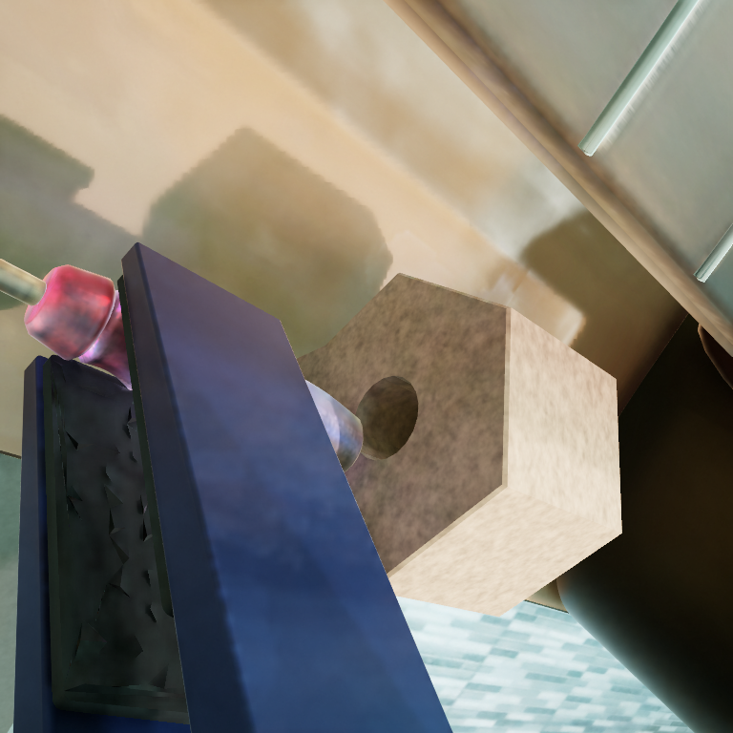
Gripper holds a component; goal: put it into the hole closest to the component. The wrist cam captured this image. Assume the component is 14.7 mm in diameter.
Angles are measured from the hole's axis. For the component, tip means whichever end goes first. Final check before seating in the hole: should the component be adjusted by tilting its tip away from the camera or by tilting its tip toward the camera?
It should be adjusted by tilting its tip 5° away from the camera.

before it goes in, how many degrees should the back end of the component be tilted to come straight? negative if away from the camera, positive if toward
+5°

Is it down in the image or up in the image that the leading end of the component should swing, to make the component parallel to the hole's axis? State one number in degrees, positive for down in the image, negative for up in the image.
-5

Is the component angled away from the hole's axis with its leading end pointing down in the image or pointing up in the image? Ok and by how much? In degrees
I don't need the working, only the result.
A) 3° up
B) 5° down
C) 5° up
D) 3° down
B

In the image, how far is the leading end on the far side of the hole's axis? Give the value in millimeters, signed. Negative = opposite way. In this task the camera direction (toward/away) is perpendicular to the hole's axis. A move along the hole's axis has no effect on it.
+4.8

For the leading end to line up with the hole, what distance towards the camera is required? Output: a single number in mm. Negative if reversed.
+4.8
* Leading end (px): (343, 448)
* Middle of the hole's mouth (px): (384, 417)
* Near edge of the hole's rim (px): (414, 428)
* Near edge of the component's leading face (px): (363, 457)
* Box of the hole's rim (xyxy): [353, 376, 418, 460]
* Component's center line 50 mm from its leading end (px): (87, 318)
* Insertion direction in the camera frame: [0.69, 0.33, 0.65]
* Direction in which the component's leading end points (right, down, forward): [0.70, 0.43, 0.57]
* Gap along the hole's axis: 2.1 mm
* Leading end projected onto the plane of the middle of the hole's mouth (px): (351, 451)
